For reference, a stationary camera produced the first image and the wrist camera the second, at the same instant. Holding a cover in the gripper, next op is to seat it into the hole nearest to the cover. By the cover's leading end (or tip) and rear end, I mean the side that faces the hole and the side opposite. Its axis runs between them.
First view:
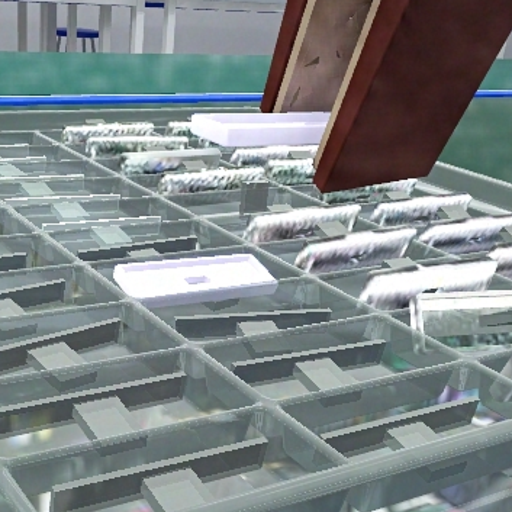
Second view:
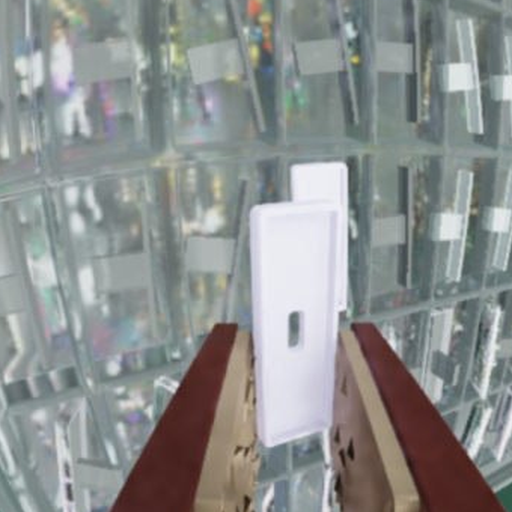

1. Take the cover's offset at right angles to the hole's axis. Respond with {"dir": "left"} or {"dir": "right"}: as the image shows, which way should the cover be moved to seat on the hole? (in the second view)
{"dir": "right"}
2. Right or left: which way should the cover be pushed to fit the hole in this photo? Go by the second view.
It should be pushed to the right.
